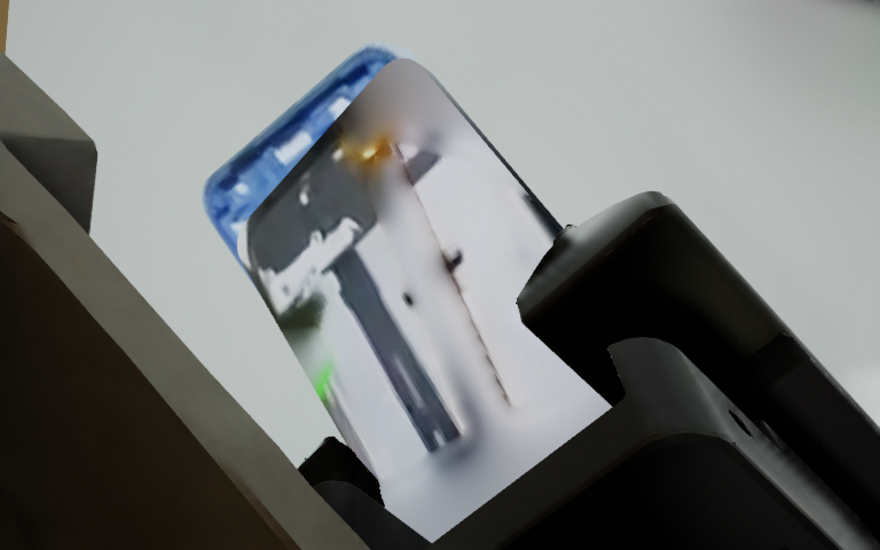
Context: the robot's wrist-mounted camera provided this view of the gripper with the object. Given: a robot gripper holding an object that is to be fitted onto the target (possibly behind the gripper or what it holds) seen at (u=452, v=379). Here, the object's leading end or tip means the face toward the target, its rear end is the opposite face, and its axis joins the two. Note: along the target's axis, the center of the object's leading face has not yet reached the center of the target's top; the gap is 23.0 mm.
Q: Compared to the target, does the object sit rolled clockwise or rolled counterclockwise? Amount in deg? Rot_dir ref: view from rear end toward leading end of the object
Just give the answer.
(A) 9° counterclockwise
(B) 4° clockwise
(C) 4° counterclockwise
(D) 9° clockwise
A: A
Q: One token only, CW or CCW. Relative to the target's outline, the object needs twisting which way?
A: CW
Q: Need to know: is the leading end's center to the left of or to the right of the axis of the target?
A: right
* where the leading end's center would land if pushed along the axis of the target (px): (506, 349)
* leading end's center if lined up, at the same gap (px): (420, 412)
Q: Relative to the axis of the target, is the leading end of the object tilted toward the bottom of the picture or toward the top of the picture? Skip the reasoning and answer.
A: down
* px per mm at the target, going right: 3.5
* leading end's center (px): (479, 379)
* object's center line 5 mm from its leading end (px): (470, 380)
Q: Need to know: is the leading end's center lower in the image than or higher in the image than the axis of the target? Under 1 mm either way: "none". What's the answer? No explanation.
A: higher
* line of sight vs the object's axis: 24°
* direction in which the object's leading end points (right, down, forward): [0.44, 0.06, 0.89]
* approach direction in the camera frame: [0.36, -0.21, 0.91]
